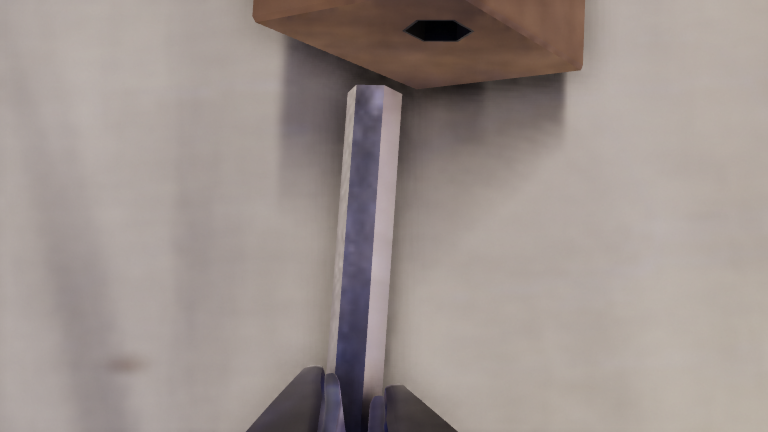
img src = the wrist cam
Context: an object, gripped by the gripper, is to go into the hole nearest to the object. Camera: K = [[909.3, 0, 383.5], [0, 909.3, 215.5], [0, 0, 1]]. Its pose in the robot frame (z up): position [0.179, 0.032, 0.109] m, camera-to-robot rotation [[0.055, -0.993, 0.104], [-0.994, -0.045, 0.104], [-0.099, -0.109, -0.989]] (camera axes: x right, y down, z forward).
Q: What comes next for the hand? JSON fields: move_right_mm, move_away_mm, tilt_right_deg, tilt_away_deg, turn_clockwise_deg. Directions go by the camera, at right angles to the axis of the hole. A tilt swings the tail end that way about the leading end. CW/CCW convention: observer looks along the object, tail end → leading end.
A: {"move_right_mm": 5.9, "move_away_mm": -3.2, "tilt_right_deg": 1, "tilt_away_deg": 3, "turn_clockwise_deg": 0}
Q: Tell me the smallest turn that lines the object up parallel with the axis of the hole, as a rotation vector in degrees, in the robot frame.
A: [0, -3, 0]
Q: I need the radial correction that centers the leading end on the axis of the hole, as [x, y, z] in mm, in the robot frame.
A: [0.0, -6.1, 2.7]
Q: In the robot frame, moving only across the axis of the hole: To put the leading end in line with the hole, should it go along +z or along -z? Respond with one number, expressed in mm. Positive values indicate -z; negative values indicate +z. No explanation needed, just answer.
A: -2.7
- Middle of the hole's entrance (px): (438, 31)
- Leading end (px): (374, 93)
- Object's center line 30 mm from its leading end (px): (352, 398)
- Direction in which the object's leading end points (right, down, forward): [0.07, -0.99, 0.16]
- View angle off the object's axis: 73 deg
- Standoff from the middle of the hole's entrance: 5.7 mm
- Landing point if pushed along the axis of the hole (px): (378, 38)
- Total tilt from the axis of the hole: 3 deg
